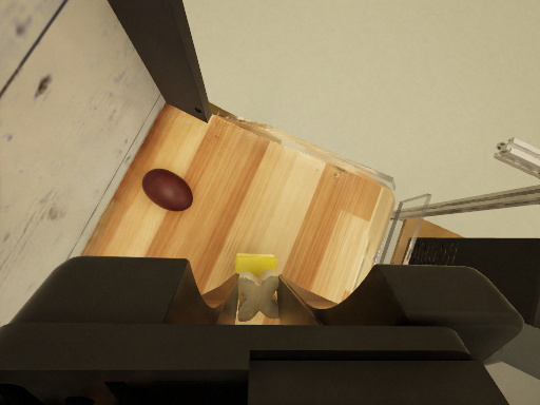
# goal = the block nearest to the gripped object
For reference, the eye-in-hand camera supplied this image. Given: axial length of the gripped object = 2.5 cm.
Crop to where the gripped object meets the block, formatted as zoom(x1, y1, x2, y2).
zoom(190, 190, 320, 320)
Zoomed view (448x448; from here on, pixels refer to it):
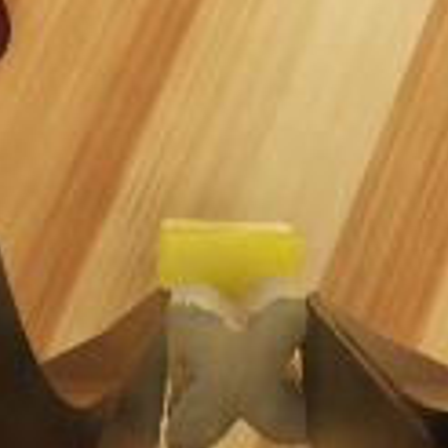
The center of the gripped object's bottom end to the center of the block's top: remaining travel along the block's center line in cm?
Unclear when looking along the axis: probably 0 to 1.1 cm. A side view would help.
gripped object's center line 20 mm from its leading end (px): [237, 367]
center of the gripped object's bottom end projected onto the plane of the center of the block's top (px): [232, 337]
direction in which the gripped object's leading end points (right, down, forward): [-0.09, 0.12, 0.99]
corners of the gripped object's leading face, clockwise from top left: [166, 281], [292, 272], [299, 400], [171, 411]
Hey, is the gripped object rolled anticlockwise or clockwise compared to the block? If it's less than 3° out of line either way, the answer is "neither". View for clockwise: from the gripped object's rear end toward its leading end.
anticlockwise
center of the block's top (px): [227, 306]
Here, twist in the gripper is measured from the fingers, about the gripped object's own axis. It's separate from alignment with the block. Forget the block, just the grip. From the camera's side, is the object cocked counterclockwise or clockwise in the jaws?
counterclockwise
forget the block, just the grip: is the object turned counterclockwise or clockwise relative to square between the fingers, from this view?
counterclockwise
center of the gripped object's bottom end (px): [232, 340]
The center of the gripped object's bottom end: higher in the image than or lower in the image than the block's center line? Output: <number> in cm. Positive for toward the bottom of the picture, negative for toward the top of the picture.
0.6
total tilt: 1.3°
